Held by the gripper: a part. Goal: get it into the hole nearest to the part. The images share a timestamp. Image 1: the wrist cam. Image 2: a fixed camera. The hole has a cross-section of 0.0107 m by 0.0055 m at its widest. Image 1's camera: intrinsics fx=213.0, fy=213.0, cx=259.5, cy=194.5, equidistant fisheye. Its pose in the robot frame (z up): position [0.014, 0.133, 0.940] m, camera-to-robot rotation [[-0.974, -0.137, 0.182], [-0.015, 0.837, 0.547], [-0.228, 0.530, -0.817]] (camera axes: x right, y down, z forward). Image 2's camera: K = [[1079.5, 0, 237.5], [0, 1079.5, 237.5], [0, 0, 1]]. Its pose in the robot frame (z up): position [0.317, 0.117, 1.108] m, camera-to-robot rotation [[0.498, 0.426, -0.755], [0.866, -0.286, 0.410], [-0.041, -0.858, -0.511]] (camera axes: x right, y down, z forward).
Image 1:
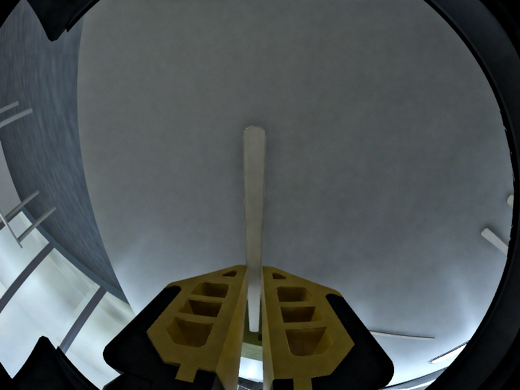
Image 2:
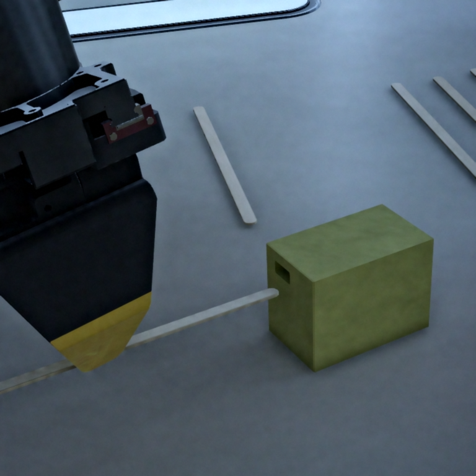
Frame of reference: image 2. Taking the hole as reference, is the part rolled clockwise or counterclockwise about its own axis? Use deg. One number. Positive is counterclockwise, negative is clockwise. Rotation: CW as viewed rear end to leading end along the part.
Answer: 9
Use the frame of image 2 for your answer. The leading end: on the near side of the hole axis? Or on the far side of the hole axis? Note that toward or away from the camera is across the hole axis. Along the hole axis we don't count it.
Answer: Near side
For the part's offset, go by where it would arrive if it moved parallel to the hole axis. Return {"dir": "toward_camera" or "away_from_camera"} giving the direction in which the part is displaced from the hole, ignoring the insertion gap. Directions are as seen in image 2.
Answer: {"dir": "toward_camera"}
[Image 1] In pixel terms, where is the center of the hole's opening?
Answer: [263, 338]
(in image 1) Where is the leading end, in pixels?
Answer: [254, 331]
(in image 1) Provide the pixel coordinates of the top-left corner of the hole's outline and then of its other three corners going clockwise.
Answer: [257, 333], [271, 336], [270, 342], [256, 339]
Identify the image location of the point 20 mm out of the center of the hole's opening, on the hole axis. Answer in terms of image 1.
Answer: [264, 329]
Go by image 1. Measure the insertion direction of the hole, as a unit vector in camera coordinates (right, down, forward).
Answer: [-0.02, 0.84, 0.55]
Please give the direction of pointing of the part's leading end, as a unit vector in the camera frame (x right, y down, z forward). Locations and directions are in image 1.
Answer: [-0.02, 0.83, 0.55]
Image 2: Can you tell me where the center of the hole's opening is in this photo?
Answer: [282, 272]
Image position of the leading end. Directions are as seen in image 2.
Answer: [277, 290]
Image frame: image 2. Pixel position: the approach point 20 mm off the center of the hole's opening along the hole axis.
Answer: [236, 288]
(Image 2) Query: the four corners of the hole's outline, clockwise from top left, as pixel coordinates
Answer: [274, 260], [289, 272], [290, 285], [275, 272]
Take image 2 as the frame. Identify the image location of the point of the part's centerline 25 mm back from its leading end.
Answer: [218, 311]
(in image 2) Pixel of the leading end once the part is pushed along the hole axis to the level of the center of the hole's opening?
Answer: [293, 285]
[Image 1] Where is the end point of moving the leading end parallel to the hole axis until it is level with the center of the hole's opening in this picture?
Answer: [254, 334]
